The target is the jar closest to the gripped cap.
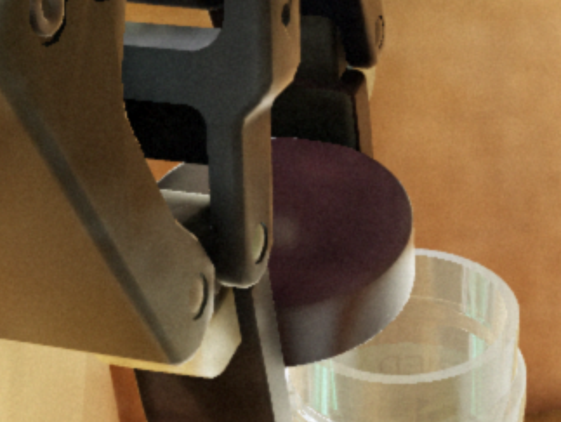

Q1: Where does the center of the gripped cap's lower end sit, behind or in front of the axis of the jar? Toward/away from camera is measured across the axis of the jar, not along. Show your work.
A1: Bottom at (279, 273), jar at (402, 309)
Gap along the axis ≈ 5.8 mm
Pushed straight on, it lands at (281, 302)
Its miss has a component of 14.5 px away from the viewer
Scale that way ≈ 3.51 px/mm
Offset = 14.5 / 3.51 = 4.1 mm
Final answer: behind
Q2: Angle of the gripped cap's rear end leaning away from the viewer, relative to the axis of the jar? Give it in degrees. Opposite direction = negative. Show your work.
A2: If it were straight, the gripped cap would be seen about 56° from end-on
It's seen about 49° from end-on
Its rear end leans 56 - 49 = 7° toward the viewer, so its bottom points away from the viewer
Final answer: -7
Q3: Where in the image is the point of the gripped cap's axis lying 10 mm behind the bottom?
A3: (274, 225)
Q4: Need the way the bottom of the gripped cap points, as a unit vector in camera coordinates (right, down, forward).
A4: [0.00, 0.75, 0.66]
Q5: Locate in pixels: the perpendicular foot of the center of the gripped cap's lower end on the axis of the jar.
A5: (401, 280)
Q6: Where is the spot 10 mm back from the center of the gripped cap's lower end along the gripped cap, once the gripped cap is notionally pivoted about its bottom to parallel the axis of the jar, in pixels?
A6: (274, 221)
